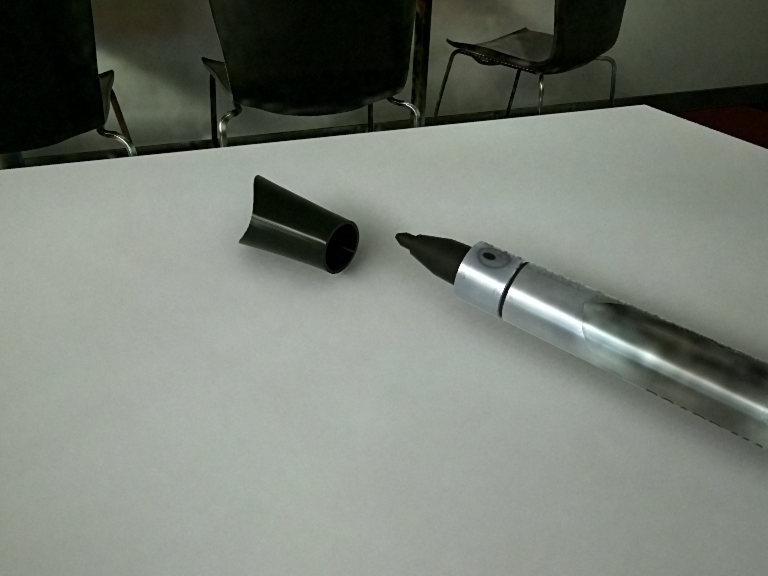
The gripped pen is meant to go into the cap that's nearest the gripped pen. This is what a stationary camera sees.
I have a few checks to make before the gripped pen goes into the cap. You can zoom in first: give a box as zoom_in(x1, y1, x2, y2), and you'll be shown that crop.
zoom_in(300, 110, 510, 320)
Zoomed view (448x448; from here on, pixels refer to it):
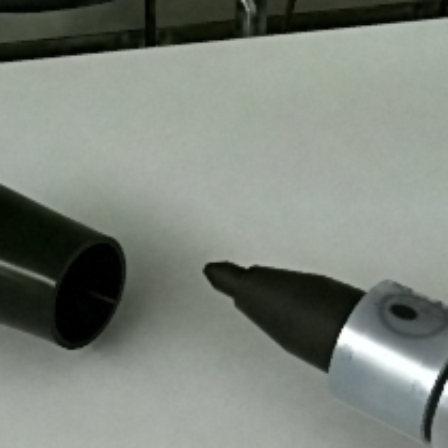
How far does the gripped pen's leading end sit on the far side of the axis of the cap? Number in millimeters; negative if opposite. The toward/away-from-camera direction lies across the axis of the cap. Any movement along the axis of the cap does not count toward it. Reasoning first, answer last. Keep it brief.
Leading end at (205, 267), cap at (88, 293)
Gap along the axis ≈ 11.4 mm
Pushed straight in, it lands at (134, 239)
Its miss has a component of 21.7 px to the far side
Scale that way ≈ 4.1 px/mm
Offset = 21.7 / 4.1 = 5.3 mm
=> 5.3
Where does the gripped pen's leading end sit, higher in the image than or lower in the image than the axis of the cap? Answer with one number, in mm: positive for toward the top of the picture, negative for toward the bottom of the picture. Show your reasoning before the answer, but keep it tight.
Leading end at (205, 267), cap at (88, 293)
Gap along the axis ≈ 11.4 mm
Pushed straight in, it lands at (134, 239)
Its miss has a component of 66.7 px toward the top of the picture
Scale that way ≈ 7.68 px/mm
Offset = 66.7 / 7.68 = 8.7 mm
=> 8.7
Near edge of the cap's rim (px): (60, 283)
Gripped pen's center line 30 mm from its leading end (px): (410, 362)
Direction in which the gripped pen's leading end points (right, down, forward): [-0.78, -0.41, 0.47]
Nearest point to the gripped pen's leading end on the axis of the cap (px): (160, 324)
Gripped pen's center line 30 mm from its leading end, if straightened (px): (417, 351)
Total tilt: 3°
